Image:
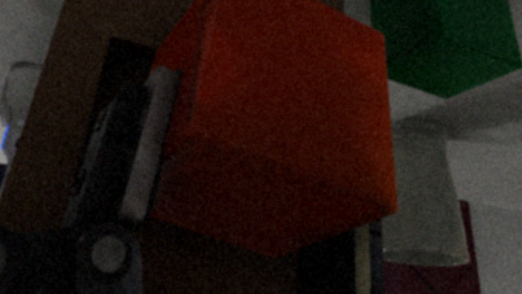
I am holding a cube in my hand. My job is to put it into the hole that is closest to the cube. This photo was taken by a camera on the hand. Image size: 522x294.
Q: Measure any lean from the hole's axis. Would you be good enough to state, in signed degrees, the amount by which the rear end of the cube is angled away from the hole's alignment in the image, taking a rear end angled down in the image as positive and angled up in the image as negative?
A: -7°

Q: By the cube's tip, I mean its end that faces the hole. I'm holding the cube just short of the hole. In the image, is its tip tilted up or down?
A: Down

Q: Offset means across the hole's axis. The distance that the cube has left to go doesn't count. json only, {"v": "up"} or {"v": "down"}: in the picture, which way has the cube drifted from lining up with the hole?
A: {"v": "down"}

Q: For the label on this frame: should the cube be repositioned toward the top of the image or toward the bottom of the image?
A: Top

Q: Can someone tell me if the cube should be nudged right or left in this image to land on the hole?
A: It should be nudged left.

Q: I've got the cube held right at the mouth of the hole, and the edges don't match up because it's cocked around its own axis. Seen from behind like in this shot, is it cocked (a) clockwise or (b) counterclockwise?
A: a

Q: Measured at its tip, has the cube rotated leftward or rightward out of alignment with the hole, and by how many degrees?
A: Leftward, 6°

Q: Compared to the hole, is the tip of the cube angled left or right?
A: Left.

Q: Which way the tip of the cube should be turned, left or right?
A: It should be turned to the right.
